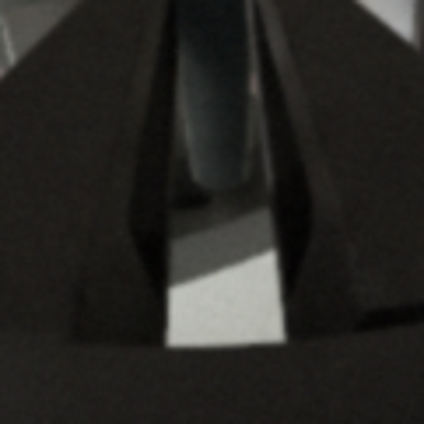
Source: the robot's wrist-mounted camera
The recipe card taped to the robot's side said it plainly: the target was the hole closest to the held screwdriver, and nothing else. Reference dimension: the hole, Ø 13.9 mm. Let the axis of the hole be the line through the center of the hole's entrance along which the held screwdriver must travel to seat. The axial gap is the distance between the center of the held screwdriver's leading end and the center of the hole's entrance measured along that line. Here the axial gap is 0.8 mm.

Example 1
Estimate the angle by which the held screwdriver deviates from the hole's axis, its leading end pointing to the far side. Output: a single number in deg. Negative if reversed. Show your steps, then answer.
If it were straight, the held screwdriver would be seen about 39° from end-on
It's seen about 47° from end-on
Its back end leans 47 - 39 = 8° to the far side, so its leading end points to the near side
Answer: -8
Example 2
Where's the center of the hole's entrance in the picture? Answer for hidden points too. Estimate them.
(184, 183)
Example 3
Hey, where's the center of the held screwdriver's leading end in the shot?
(220, 179)
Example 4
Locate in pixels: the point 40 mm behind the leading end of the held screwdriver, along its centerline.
(214, 7)
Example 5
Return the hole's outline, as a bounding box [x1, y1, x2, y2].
[149, 157, 221, 210]
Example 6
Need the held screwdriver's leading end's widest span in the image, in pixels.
50 px
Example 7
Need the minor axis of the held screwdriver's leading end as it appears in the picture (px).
32 px
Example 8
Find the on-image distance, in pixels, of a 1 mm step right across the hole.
5.2
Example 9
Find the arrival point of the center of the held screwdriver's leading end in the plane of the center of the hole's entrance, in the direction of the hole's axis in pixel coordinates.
(220, 181)
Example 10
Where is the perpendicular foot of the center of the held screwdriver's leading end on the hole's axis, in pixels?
(184, 180)
